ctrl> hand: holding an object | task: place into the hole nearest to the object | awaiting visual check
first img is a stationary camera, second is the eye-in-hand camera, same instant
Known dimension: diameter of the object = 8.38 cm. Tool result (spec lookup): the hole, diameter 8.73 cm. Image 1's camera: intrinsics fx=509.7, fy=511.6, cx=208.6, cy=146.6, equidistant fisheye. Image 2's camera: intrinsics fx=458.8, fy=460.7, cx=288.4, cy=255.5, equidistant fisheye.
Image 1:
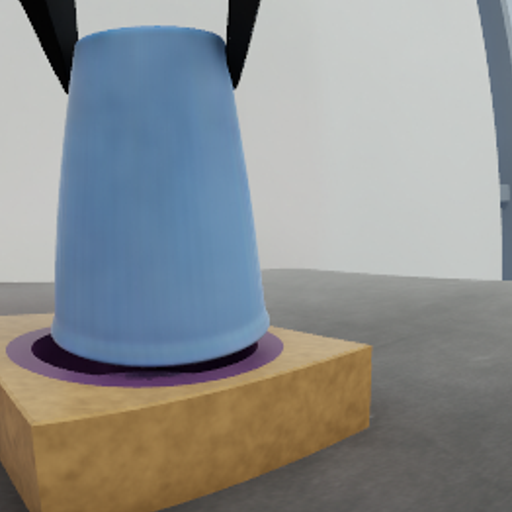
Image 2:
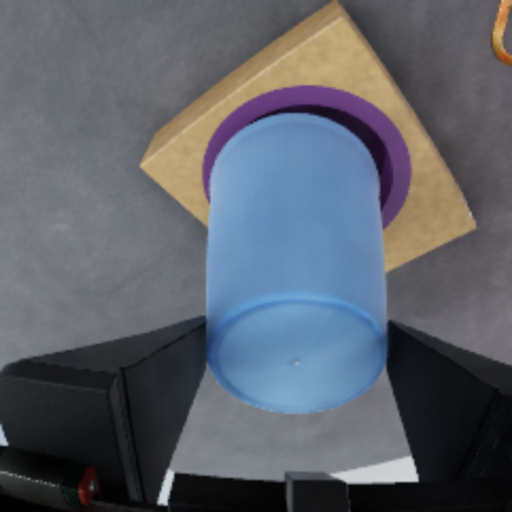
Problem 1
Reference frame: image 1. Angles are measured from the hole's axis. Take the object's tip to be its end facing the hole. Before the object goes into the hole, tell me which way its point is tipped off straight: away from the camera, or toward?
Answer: Away
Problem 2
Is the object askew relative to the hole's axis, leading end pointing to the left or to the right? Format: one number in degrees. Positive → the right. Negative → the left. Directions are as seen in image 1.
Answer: 2
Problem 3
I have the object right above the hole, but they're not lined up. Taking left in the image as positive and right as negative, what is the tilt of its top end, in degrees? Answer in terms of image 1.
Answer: 2°
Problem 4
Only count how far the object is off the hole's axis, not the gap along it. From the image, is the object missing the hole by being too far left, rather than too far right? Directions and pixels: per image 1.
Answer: No
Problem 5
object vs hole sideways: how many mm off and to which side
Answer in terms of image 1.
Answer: 6 mm, right
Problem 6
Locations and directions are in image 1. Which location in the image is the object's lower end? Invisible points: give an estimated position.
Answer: [160, 324]
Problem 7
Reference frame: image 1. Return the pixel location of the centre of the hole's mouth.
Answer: [144, 344]
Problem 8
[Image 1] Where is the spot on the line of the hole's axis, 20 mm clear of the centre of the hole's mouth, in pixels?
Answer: [143, 294]
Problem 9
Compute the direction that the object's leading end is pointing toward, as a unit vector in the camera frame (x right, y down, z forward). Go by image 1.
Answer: [0.03, 1.00, 0.00]
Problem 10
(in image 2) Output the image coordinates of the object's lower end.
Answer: [294, 193]
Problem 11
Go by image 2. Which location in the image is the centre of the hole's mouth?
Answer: [307, 183]
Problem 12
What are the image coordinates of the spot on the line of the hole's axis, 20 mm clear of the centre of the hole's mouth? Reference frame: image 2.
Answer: [307, 207]
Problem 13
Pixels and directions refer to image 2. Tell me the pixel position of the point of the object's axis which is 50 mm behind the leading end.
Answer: [295, 253]
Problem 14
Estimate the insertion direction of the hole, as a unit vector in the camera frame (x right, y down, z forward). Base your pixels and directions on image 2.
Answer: [0.01, -0.70, 0.71]
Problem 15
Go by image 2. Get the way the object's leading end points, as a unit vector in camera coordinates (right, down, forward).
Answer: [0.01, -0.59, 0.80]
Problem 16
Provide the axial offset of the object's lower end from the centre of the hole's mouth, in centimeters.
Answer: 0.8 cm
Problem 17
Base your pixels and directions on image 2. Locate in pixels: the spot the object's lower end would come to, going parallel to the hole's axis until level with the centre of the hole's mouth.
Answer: [294, 183]
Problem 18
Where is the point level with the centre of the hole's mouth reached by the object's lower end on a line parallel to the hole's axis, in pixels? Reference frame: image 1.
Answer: [160, 344]
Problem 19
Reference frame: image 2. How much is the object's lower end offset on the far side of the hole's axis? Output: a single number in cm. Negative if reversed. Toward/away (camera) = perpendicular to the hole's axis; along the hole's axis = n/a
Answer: 0.0
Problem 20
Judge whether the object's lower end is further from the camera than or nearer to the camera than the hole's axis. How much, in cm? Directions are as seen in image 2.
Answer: 0.0 cm
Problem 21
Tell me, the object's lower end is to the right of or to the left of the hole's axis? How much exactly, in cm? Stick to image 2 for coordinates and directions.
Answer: left, 0.6 cm
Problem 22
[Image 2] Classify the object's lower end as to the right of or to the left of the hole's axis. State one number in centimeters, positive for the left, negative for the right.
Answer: 0.6
